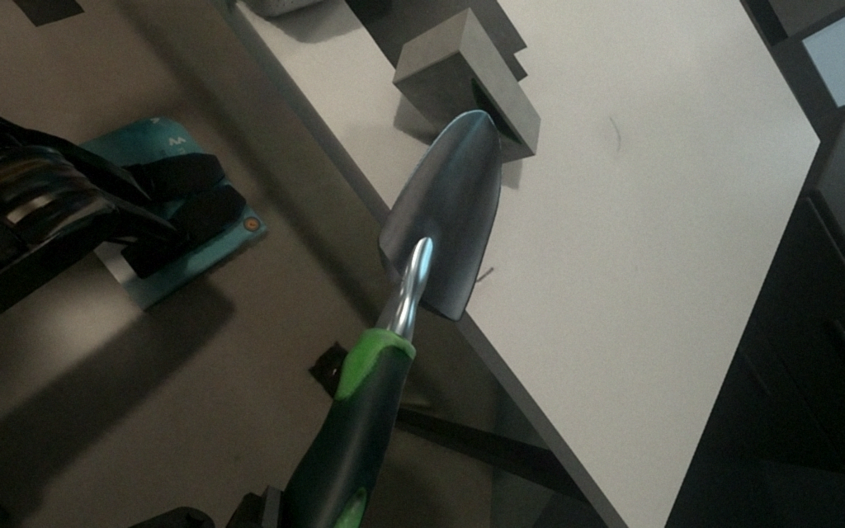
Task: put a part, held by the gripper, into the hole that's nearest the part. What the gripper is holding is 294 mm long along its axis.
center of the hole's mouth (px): x=493, y=116
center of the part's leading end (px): x=492, y=121
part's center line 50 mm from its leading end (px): x=465, y=176
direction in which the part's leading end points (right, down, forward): [0.40, -0.81, 0.43]
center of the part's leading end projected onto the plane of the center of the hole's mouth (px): x=492, y=118
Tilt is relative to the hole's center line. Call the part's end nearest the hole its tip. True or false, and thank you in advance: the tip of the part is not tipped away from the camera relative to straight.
False
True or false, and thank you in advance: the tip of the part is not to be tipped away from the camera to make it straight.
True
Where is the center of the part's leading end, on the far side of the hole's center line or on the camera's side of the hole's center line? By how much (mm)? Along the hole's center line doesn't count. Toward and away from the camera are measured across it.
far side, 1.9 mm
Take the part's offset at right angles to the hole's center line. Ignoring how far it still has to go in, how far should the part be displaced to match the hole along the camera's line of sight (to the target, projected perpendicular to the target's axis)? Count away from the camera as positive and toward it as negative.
-1.9 mm
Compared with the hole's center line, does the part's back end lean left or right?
left
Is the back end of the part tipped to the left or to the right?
left
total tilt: 13.2°
